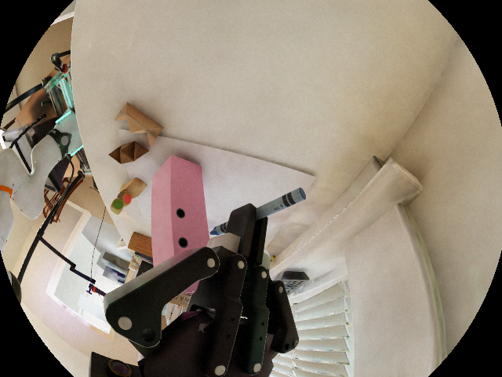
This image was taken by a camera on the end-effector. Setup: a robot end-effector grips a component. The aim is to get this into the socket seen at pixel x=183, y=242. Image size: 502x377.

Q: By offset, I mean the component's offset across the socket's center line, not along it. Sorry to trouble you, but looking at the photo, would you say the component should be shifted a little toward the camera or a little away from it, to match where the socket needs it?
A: toward
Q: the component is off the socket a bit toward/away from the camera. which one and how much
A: away, 12 mm
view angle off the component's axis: 39°
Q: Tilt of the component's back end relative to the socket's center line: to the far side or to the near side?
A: near side
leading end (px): (210, 233)
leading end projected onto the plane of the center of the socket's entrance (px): (193, 240)
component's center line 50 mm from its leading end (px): (252, 216)
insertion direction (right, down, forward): [-0.76, 0.42, 0.50]
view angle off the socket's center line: 33°
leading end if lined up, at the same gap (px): (200, 235)
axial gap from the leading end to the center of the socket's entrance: 29 mm
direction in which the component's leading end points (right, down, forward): [-0.74, 0.41, 0.54]
